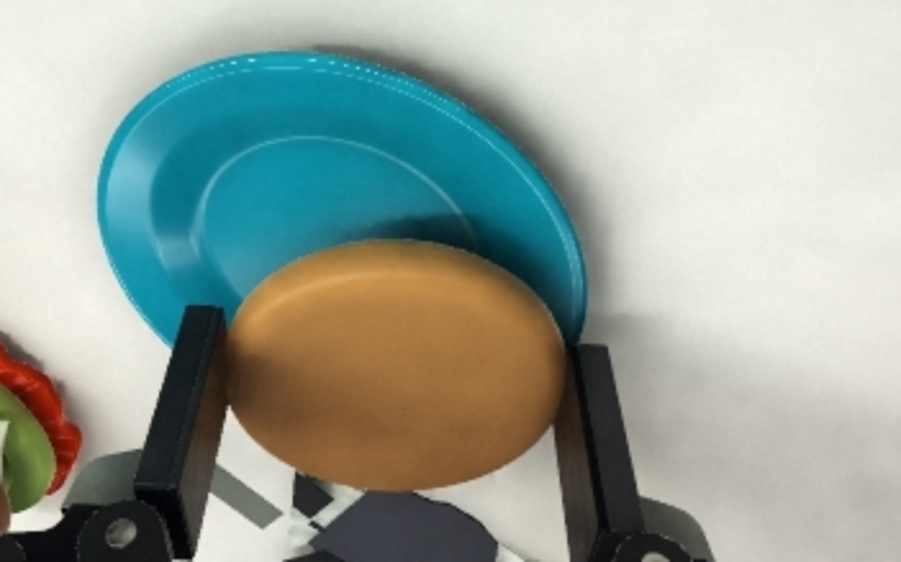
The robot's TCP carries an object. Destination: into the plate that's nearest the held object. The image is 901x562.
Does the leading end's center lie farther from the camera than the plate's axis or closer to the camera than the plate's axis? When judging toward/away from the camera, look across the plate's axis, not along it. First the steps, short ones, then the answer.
Leading end at [394, 356], plate at [327, 278]
Gap along the axis ≈ 7.2 mm
Pushed straight in, it lands at [402, 330]
Its miss has a component of 22.9 px farther from the camera
Scale that way ≈ 3.39 px/mm
Offset = 22.9 / 3.39 = 6.8 mm
Answer: Farther
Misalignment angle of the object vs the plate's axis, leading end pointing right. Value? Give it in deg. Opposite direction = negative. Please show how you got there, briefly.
Leading end at [394, 356]
10 mm back along its center line: [393, 397]
If it were straight, that would be at [382, 396]
The difference has a component of 10.6 px right
At about 5.32 px/mm, that's 10.6 / 5.32 = 2.0 mm
Its tail end leans asin(2.0 / 10) = 12° that way, so its leading end points left
Answer: -12
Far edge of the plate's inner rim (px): [287, 408]
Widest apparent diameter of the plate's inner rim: 458 px
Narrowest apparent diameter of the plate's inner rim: 319 px
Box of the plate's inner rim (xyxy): [115, 82, 557, 427]
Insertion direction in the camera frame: [0.23, -0.57, 0.79]
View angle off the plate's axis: 47°
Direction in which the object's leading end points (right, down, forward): [0.02, -0.59, 0.81]
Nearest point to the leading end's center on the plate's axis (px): [317, 304]
